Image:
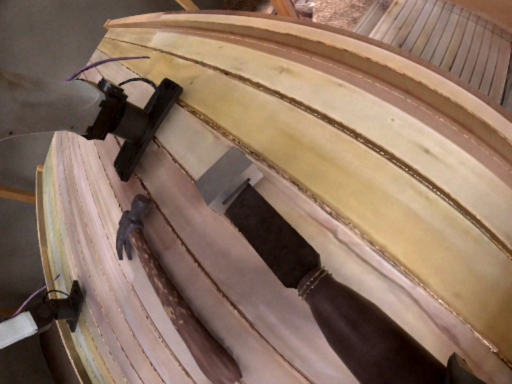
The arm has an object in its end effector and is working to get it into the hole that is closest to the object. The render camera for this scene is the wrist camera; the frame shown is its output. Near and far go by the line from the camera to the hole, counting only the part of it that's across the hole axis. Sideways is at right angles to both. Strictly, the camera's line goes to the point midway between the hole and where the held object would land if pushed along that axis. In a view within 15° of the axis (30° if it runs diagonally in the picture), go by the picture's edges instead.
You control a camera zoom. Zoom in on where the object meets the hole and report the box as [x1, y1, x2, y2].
[160, 150, 310, 300]
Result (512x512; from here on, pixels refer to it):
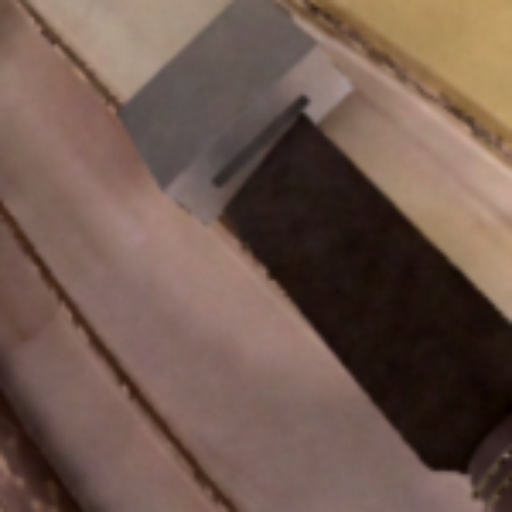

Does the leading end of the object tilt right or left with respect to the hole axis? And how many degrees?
left, 1°

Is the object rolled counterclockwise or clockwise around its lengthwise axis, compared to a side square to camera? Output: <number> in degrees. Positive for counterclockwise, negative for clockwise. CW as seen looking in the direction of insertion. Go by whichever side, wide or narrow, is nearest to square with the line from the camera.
13

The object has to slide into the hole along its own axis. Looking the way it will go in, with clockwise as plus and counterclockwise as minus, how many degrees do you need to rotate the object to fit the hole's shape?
+9°

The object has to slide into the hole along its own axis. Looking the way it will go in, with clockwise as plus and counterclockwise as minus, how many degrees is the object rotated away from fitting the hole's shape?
-9°

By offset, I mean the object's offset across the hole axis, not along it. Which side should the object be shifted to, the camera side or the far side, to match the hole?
The camera side, 3 mm.

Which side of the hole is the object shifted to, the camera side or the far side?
The far side, 3 mm.
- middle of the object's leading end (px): [262, 161]
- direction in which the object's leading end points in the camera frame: [-0.49, -0.47, 0.73]
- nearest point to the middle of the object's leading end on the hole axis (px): [266, 148]
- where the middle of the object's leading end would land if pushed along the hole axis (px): [256, 154]
